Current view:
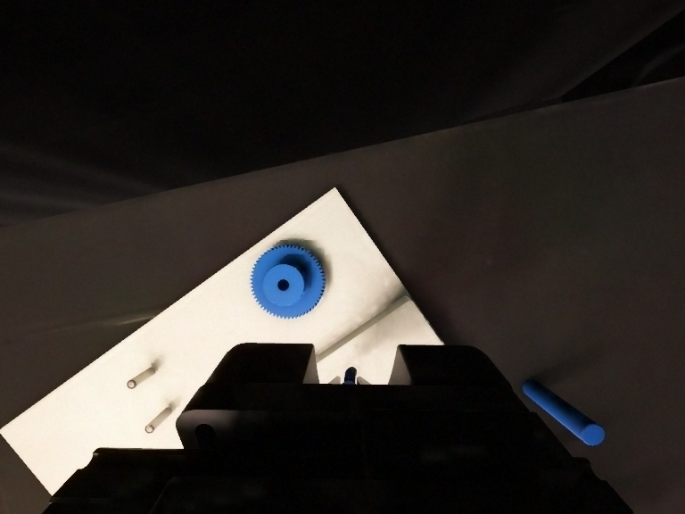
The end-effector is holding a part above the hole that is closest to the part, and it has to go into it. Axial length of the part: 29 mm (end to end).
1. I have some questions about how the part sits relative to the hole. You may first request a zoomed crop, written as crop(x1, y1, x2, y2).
crop(310, 330, 410, 430)
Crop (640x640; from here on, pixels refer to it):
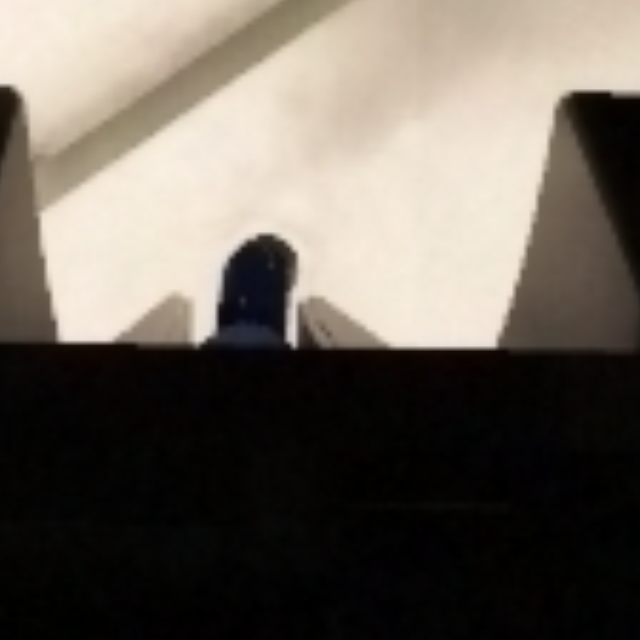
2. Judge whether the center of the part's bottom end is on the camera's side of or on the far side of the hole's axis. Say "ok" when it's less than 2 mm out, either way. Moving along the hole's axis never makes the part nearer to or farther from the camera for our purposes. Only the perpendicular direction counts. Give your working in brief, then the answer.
Leading end at (255, 275), hole at (265, 268)
Gap along the axis ≈ 13.7 mm
Pushed straight in, it lands at (252, 210)
Its miss has a component of 58.6 px towards the camera
Scale that way ≈ 7.47 px/mm
Offset = 58.6 / 7.47 = 7.8 mm
=> Camera's side
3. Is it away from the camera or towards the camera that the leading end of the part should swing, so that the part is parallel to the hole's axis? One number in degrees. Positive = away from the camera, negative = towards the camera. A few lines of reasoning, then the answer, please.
Leading end at (255, 275)
10 mm back along its center line: (252, 324)
If it were straight, that would be at (258, 329)
The difference has a component of 5.5 px towards the camera
At about 8.63 px/mm, that's 5.5 / 8.63 = 0.6 mm
Its tail end leans asin(0.6 / 10) = 3° that way, so its leading end points away from the camera
=> -3
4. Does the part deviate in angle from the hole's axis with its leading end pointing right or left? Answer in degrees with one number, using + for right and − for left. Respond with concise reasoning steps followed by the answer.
Leading end at (255, 275)
10 mm back along its center line: (252, 324)
If it were straight, that would be at (258, 329)
The difference has a component of 6.0 px left
At about 8.95 px/mm, that's 6.0 / 8.95 = 0.7 mm
Its tail end leans asin(0.7 / 10) = 4° that way, so its leading end points right
=> 4
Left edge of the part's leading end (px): (221, 275)
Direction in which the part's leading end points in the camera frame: [0.08, 0.00, 1.00]
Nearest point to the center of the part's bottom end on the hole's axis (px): (269, 338)
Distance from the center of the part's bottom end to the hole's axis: 7.9 mm
